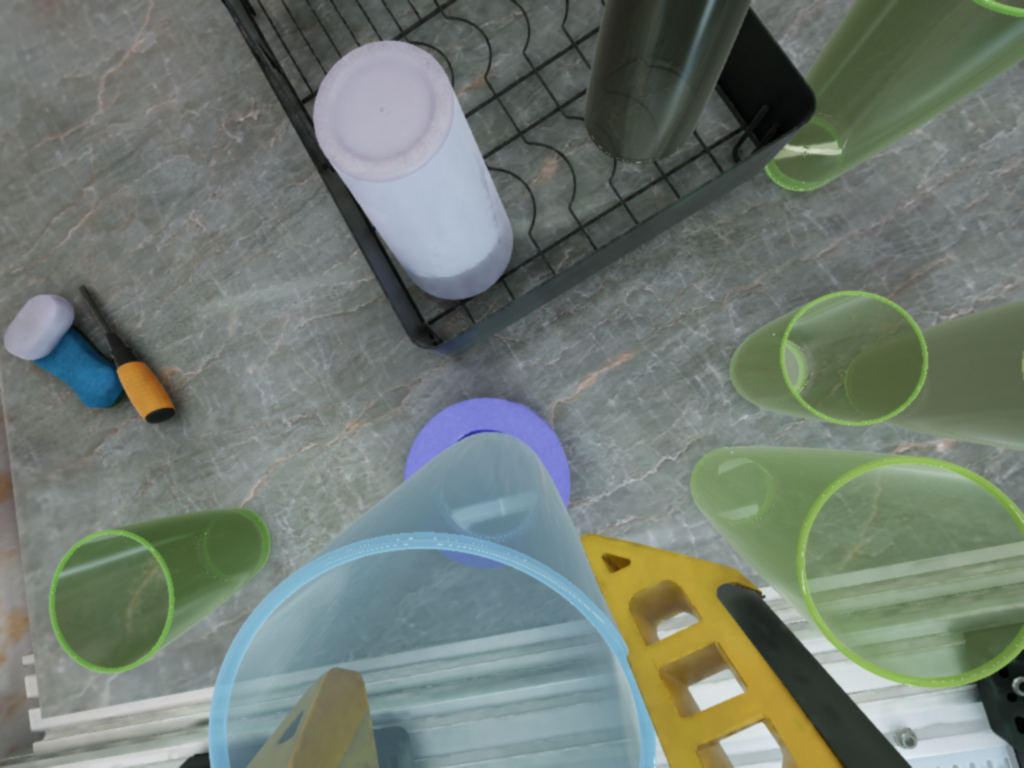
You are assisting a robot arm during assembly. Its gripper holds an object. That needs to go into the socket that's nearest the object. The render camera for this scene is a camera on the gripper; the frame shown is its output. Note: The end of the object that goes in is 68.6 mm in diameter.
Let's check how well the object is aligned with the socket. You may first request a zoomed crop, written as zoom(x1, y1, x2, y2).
zoom(170, 218, 720, 768)
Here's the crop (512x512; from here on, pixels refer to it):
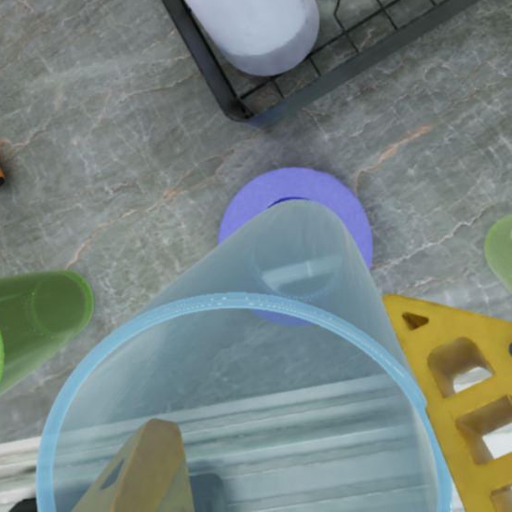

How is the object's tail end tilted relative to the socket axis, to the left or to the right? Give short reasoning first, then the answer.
Leading end at [299, 250]
50 mm back along its center line: [290, 288]
If it were straight, that would be at [282, 275]
The difference has a component of 7.6 px to the right
At about 2.14 px/mm, that's 7.6 / 2.14 = 3.6 mm
Its tail end leans asin(3.6 / 50) = 4° that way, so its leading end points to the left
Final answer: right

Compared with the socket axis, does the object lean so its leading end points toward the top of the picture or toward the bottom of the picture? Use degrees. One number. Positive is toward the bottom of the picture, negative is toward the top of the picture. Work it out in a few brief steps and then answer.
Leading end at [299, 250]
50 mm back along its center line: [290, 288]
If it were straight, that would be at [282, 275]
The difference has a component of 13.4 px toward the bottom of the picture
At about 2.21 px/mm, that's 13.4 / 2.21 = 6.1 mm
Its tail end leans asin(6.1 / 50) = 7° that way, so its leading end points toward the top of the picture
Final answer: -7

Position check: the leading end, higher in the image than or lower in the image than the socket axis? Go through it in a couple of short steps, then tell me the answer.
Leading end at [299, 250], socket at [293, 245]
Gap along the axis ≈ 38.3 mm
Pushed straight in, it lands at [307, 238]
Its miss has a component of 7.7 px toward the top of the picture
Scale that way ≈ 1.4 px/mm
Offset = 7.7 / 1.4 = 5.5 mm
Final answer: higher
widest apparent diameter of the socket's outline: 99 px
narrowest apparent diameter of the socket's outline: 95 px
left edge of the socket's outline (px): [246, 244]
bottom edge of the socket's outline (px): [293, 295]
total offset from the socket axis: 11.4 mm
